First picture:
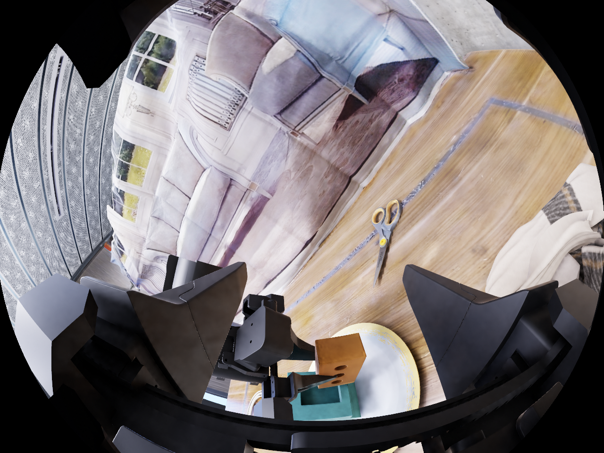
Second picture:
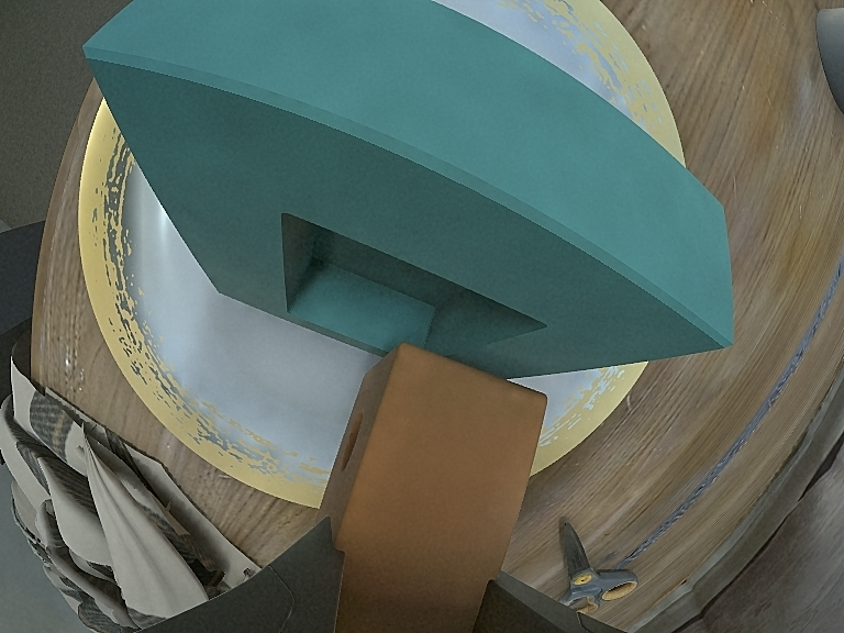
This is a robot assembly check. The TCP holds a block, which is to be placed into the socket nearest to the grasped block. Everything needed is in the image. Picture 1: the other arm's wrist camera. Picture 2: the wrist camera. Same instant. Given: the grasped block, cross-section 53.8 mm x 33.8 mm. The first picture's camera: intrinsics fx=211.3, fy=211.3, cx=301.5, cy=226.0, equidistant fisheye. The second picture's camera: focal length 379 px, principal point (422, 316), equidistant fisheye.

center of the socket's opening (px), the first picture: (320, 392)
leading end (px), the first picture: (334, 376)
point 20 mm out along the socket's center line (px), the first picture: (321, 388)
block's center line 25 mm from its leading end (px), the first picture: (335, 370)
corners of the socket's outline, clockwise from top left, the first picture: (299, 382), (338, 379), (342, 401), (300, 405)
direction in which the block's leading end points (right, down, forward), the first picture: [0.05, 0.87, 0.50]
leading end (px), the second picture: (439, 382)
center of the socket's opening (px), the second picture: (376, 317)
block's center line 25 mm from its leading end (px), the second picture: (410, 473)
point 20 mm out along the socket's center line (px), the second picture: (342, 416)
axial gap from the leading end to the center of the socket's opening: 4.1 mm
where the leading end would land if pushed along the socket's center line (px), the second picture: (443, 367)
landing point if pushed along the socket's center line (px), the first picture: (334, 377)

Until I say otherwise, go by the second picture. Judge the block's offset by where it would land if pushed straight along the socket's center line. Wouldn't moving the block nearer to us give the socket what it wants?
Yes

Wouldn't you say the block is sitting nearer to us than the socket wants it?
No

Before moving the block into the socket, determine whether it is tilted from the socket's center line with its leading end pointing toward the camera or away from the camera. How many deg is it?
3 deg away

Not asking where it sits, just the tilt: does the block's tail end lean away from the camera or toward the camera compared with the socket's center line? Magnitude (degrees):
3 deg toward

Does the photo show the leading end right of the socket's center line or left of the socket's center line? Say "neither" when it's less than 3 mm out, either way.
right

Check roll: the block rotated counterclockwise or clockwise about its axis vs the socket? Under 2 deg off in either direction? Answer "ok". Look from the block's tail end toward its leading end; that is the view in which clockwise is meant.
counterclockwise

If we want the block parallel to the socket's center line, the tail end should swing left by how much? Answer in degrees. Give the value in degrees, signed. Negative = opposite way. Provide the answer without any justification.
0

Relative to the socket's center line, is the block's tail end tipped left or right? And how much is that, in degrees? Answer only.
0 deg
